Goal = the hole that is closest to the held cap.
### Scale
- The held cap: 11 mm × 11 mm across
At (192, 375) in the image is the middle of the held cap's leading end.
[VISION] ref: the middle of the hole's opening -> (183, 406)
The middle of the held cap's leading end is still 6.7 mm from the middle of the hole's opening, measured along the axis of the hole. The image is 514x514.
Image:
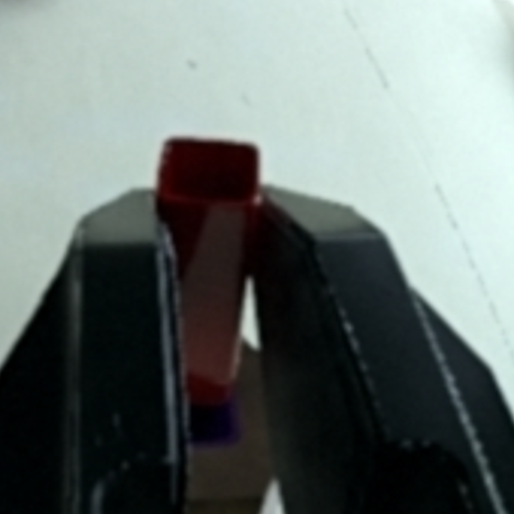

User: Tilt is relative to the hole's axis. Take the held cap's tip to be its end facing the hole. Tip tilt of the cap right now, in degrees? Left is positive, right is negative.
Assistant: -2°

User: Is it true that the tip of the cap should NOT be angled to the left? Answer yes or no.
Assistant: no

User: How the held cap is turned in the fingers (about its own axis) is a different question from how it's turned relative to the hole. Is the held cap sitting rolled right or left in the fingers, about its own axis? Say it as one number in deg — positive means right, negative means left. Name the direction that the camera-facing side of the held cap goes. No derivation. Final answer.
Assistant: -10

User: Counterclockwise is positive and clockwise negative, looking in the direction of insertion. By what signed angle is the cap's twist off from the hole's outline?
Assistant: -12°

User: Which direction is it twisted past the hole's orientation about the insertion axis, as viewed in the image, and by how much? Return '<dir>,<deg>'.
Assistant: clockwise,12

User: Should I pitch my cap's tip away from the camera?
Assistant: No.

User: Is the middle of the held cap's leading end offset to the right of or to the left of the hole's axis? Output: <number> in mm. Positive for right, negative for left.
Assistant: 0.6
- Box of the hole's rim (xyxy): [134, 370, 234, 443]
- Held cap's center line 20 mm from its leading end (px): (201, 269)
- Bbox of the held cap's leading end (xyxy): [149, 342, 233, 410]
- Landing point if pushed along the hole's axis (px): (187, 407)
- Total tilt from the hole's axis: 4°
